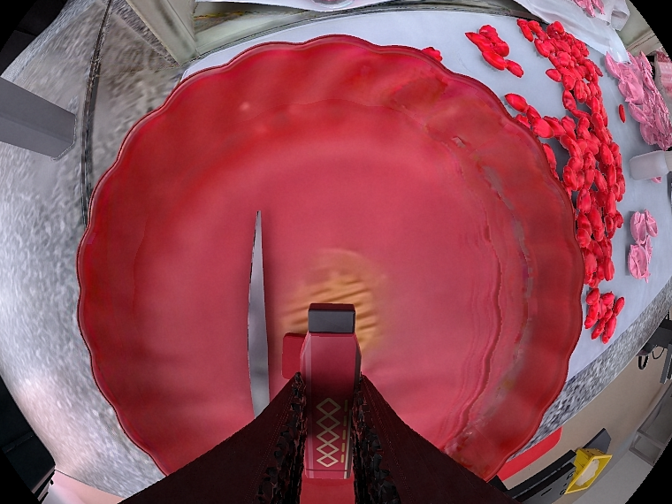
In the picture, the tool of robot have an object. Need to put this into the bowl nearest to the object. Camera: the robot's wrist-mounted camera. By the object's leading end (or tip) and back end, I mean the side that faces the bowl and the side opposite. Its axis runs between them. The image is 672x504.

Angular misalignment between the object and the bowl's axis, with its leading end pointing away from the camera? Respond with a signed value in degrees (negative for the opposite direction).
-4
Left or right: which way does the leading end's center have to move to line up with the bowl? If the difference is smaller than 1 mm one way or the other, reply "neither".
Right
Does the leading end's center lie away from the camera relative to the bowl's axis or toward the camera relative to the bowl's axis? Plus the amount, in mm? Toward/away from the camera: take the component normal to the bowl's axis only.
Away, 15.5 mm
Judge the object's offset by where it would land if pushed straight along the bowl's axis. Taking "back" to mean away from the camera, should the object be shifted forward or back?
forward
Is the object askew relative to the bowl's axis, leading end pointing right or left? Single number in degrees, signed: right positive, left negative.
1
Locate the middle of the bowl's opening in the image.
[334, 358]
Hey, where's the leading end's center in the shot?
[329, 401]
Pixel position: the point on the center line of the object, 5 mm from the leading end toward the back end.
[329, 410]
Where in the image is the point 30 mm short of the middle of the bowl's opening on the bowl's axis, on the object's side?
[336, 405]
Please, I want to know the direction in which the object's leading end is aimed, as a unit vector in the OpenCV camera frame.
[0.00, -0.10, 1.00]
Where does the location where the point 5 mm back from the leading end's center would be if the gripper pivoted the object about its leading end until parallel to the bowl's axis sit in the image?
[329, 409]
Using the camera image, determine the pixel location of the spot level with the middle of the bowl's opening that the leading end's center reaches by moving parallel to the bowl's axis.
[329, 394]
